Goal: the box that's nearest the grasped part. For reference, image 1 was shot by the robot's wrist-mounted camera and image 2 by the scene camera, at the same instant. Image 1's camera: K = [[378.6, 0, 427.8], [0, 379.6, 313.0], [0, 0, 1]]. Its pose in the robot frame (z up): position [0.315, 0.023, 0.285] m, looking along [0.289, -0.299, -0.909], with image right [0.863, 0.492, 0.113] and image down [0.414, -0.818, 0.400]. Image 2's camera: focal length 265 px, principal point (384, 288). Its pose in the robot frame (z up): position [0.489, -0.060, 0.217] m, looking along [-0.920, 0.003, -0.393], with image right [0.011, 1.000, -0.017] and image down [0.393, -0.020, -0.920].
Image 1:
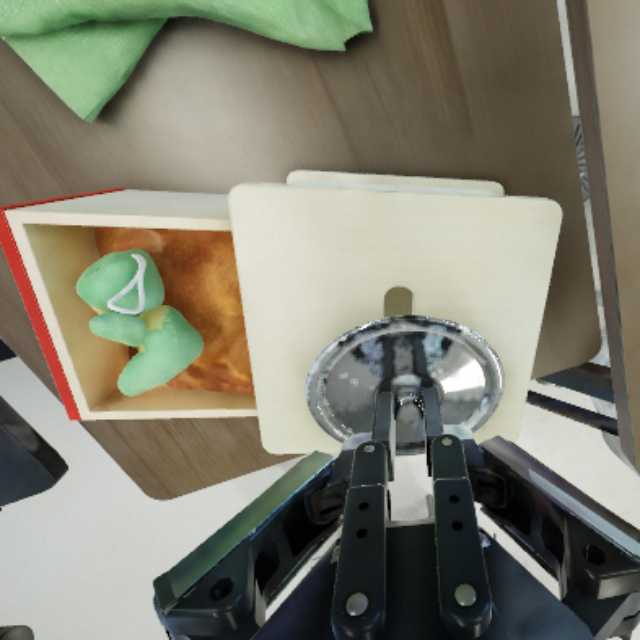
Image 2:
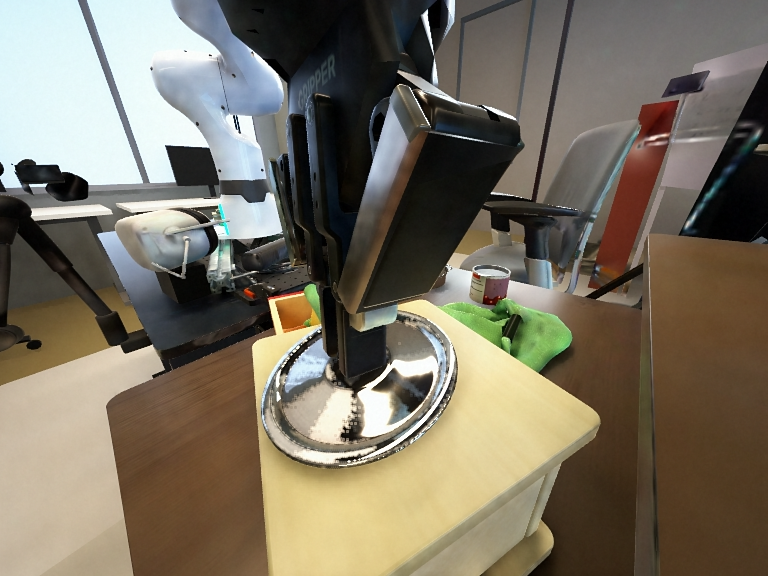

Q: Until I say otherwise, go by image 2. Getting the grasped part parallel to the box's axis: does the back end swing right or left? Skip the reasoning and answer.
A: Right
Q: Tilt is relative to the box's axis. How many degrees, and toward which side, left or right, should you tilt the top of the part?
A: 10.6 degrees, right
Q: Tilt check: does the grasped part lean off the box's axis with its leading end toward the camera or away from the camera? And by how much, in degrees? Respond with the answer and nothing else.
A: Away, 4.9°
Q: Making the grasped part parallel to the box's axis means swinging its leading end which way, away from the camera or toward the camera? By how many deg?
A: Toward, 4.9°
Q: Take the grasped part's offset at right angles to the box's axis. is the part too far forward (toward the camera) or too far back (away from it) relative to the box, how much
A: too far forward, 12.7 mm
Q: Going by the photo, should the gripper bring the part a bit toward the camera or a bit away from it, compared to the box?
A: A bit away from the camera, 12.7 mm.
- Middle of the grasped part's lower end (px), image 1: (407, 393)
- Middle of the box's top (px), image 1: (399, 341)
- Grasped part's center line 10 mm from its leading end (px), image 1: (408, 408)
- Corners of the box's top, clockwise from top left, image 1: (222, 182), (567, 200), (517, 447), (262, 456)
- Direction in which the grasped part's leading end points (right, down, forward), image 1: [-0.10, -0.58, 0.81]
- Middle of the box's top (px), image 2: (393, 371)
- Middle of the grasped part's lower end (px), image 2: (359, 367)
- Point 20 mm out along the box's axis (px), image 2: (393, 342)
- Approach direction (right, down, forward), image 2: [0.02, 0.92, 0.39]
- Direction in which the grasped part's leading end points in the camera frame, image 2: [0.20, 0.86, 0.47]
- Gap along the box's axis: 14.5 mm
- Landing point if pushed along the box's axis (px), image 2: (360, 388)
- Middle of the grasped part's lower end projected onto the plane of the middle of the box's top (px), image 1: (405, 377)
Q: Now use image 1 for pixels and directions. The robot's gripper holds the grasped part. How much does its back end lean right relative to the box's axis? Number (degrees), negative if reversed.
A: -1.3
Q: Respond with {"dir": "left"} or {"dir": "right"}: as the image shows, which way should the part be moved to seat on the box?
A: {"dir": "left"}
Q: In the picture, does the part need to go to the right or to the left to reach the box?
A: It needs to go to the left.
